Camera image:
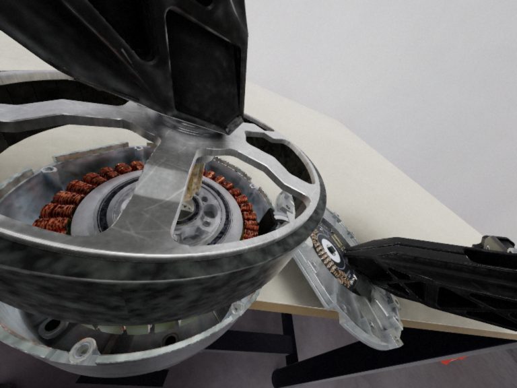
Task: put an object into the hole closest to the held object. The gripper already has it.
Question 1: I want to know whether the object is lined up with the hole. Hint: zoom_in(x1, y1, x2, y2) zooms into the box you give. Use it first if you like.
zoom_in(80, 90, 270, 280)
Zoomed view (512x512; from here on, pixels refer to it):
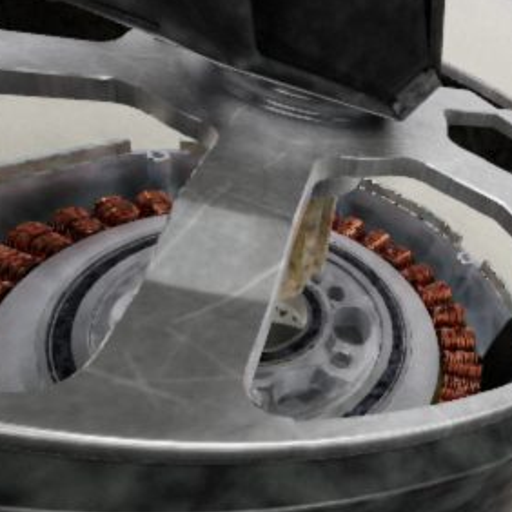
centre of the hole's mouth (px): [255, 311]
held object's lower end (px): [280, 284]
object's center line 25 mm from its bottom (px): [300, 113]
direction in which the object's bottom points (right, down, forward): [-0.33, 0.74, 0.58]
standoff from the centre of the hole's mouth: 0.0095 m
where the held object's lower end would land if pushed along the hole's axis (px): [273, 330]
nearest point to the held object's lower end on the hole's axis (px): [260, 264]

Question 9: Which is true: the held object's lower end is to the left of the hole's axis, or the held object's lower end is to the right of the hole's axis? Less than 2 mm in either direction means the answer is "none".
right

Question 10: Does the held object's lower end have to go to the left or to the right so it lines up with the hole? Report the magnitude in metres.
left, 0.0028 m

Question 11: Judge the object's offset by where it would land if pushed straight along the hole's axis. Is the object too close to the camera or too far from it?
Too close

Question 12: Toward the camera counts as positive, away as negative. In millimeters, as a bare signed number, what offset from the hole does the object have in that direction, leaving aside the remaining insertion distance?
3.7
